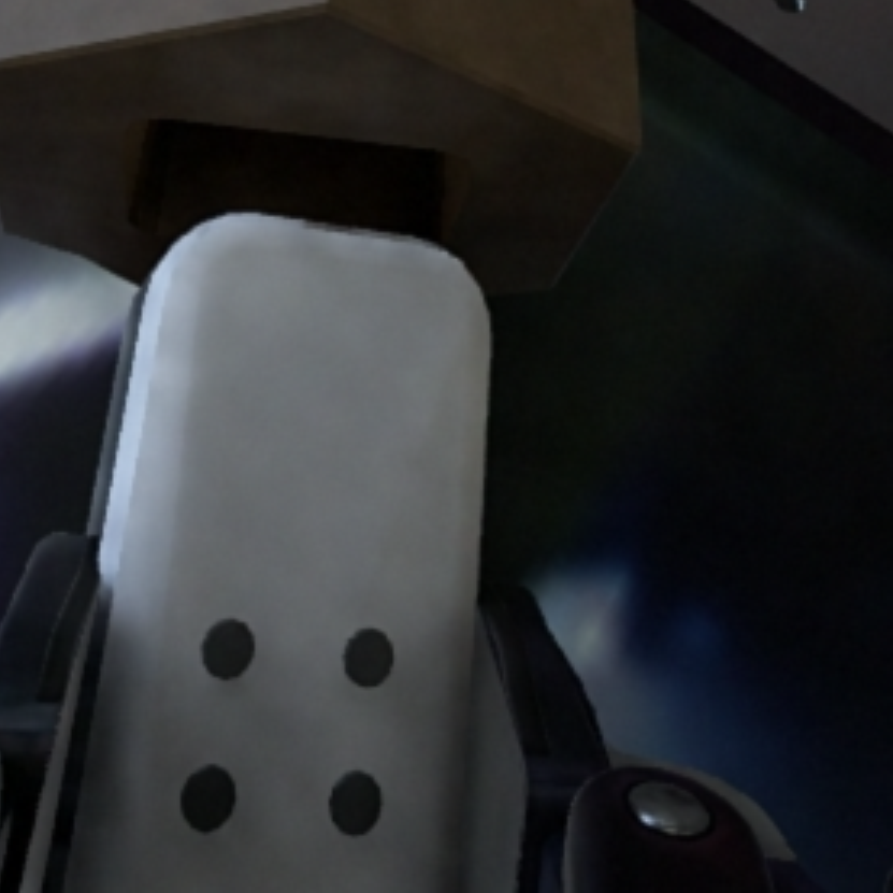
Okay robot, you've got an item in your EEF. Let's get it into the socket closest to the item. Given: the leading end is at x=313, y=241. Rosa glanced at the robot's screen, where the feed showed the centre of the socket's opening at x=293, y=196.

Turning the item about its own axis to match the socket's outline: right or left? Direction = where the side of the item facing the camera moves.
left
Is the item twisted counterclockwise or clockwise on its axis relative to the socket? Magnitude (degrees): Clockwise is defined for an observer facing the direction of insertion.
clockwise, 10°
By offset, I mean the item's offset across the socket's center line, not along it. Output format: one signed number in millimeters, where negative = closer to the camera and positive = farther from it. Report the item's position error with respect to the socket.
-6.3
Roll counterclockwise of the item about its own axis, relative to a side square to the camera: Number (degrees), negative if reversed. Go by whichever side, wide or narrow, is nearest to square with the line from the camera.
-12
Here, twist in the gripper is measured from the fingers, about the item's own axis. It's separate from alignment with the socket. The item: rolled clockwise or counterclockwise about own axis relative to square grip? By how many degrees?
clockwise, 10°
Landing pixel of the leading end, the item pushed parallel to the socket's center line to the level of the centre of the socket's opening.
x=320, y=174
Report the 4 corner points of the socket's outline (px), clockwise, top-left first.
x=120, y=113, x=483, y=155, x=436, y=265, x=128, y=232
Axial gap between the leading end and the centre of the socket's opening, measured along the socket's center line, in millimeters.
7.6 mm
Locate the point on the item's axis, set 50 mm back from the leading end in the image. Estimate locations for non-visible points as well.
x=243, y=826
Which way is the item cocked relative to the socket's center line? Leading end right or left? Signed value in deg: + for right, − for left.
0
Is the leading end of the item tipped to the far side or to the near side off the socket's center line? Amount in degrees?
near side, 11°
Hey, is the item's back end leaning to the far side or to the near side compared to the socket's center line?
far side
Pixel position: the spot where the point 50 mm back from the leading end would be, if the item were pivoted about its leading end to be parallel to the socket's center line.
x=247, y=837
